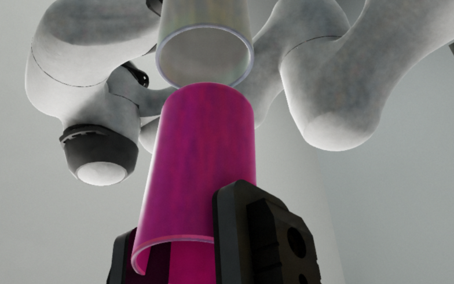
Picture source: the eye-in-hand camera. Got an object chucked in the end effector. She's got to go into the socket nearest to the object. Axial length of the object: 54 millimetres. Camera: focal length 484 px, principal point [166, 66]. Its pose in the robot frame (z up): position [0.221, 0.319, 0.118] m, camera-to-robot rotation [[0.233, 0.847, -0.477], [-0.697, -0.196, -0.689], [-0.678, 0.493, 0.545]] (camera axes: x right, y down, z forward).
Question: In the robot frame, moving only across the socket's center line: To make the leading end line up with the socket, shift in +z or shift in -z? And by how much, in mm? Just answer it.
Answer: +z, 1.4 mm
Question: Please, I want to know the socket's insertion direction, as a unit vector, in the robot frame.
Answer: [-0.93, -0.36, 0.01]
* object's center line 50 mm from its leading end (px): [203, 256]
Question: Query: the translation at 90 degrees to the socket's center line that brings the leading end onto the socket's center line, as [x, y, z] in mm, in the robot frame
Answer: [0.3, -0.7, 1.4]
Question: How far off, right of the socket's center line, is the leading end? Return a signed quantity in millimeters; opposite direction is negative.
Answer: 0.6
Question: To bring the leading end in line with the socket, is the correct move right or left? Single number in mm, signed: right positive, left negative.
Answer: -0.6
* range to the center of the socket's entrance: 17.6 cm
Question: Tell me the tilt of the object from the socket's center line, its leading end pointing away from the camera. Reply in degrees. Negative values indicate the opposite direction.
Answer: 2
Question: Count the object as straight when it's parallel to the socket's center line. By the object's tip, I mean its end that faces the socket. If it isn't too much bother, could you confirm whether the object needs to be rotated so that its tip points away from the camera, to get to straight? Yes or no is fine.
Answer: No
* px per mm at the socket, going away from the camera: 1.9
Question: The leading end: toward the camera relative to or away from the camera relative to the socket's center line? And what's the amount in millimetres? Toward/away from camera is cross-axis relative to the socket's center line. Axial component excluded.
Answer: toward, 1.5 mm
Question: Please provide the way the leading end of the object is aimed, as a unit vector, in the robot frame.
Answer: [-0.91, -0.41, -0.02]
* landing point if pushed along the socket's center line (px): [205, 58]
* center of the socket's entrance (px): [204, 61]
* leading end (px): [207, 107]
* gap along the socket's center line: 22.5 mm
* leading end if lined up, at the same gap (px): [206, 110]
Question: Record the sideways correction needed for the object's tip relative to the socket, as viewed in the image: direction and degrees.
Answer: Left, 3°
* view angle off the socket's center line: 45°
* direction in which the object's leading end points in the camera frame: [0.08, -0.70, 0.71]
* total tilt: 4°
